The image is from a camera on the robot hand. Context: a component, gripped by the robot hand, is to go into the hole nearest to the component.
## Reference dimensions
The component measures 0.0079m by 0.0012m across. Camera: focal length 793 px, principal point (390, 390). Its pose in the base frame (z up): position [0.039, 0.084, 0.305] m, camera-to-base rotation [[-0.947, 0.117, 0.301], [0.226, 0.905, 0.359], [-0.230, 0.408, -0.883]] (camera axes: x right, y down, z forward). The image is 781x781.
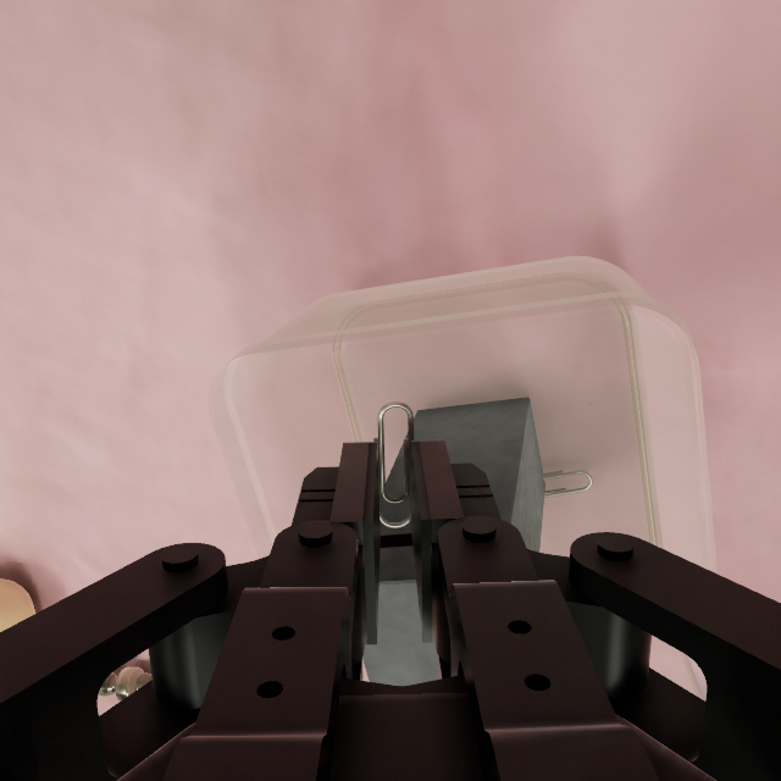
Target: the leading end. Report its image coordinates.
(395, 528)

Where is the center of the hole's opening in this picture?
(402, 540)

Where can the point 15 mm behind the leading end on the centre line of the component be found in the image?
(394, 463)

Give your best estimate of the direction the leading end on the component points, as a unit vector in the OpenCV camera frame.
[0.02, 0.92, 0.39]

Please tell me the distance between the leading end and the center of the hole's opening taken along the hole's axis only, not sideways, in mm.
6.4

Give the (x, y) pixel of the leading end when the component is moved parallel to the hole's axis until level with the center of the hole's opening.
(402, 553)

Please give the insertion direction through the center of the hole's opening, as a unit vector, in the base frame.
[0.00, 1.00, 0.00]

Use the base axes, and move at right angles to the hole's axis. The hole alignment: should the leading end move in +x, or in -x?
+x

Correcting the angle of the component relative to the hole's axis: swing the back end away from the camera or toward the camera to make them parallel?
away

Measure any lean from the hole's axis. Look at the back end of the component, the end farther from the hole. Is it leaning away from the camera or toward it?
Toward it

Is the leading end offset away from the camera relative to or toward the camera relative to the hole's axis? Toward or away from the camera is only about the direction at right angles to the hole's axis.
toward

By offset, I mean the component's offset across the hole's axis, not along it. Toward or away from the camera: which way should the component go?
Away from the camera

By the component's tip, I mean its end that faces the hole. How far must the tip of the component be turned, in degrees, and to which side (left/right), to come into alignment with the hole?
11 degrees, right

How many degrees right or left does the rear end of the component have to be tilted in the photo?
11° left.

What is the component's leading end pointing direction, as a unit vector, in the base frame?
[0.21, 0.98, 0.02]

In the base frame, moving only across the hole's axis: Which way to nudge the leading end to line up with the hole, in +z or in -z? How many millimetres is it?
5.1 mm -z

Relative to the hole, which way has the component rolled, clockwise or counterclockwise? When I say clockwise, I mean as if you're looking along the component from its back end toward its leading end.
counterclockwise

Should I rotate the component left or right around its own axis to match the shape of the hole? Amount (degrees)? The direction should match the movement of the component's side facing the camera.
15 degrees left
